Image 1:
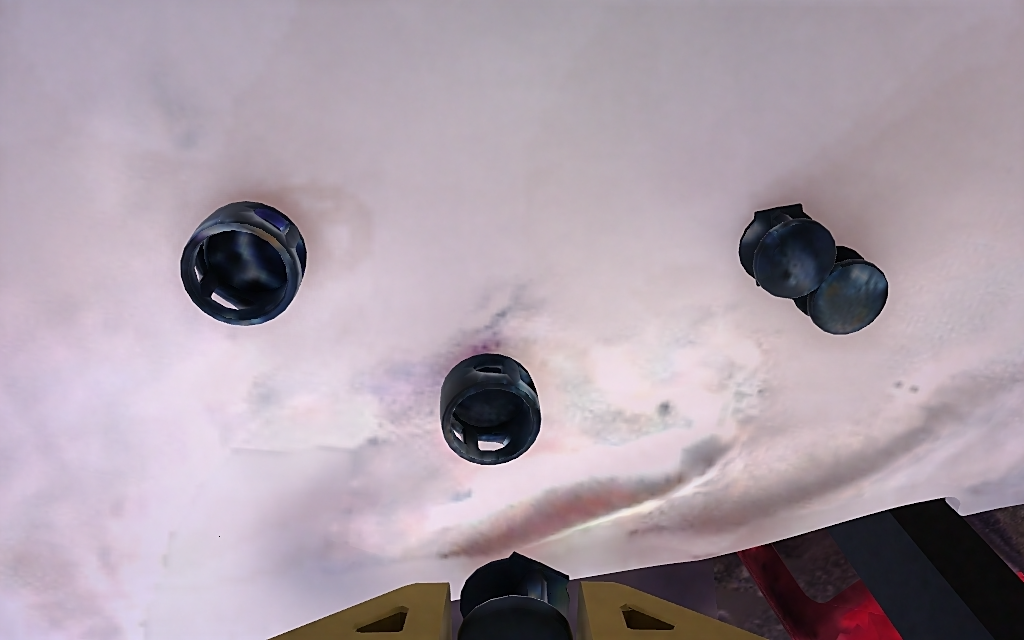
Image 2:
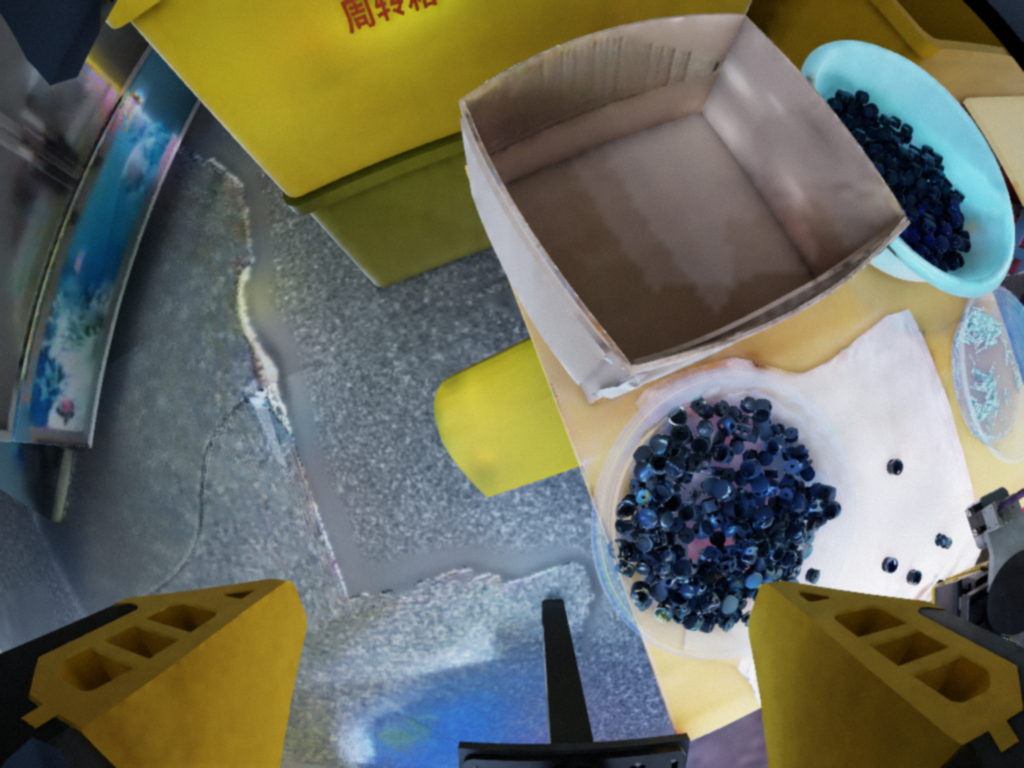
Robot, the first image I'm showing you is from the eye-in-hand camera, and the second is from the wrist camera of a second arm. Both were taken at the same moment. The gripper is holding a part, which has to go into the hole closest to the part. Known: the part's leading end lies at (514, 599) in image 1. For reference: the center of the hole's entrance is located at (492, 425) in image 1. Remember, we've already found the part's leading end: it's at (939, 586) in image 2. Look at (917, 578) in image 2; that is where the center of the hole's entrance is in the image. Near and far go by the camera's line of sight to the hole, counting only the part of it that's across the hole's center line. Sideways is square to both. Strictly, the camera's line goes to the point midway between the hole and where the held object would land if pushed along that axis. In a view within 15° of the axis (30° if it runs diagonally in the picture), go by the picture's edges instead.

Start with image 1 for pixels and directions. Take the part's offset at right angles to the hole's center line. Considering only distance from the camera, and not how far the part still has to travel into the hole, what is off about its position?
It is too far from the camera
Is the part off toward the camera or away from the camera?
away from the camera
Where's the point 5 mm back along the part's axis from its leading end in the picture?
(514, 631)
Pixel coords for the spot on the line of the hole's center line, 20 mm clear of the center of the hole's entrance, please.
(503, 505)
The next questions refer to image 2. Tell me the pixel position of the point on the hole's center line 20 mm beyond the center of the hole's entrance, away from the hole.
(929, 581)
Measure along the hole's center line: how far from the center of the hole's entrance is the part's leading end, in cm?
3.54 cm
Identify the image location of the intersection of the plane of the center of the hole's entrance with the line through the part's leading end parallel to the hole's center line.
(917, 579)
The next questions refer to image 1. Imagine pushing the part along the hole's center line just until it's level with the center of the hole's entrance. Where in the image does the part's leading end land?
(492, 434)
